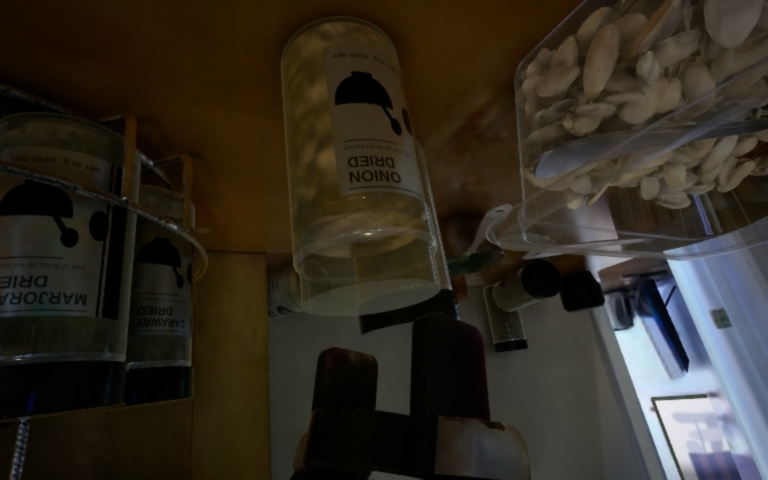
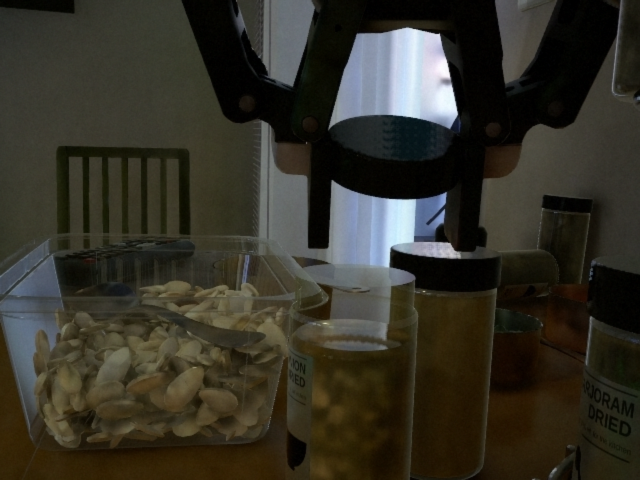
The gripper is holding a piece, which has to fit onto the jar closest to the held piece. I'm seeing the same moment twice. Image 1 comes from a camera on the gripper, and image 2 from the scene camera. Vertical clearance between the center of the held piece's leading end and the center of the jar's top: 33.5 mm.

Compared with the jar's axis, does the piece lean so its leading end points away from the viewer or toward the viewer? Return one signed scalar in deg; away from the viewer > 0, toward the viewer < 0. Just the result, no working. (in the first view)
13
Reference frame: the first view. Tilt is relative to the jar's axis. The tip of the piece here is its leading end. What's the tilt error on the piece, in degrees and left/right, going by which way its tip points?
16° right
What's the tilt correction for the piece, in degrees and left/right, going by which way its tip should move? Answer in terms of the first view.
16° left
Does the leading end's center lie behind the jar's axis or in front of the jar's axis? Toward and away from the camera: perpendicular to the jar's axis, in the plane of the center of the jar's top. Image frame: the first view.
behind
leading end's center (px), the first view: (388, 426)
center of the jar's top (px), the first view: (372, 300)
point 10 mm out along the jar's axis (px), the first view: (377, 336)
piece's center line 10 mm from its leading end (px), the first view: (383, 465)
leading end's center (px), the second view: (391, 171)
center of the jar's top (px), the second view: (354, 273)
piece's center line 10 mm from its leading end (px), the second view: (394, 143)
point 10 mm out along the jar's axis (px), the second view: (356, 243)
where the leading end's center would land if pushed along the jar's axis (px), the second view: (386, 270)
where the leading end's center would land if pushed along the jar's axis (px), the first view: (372, 310)
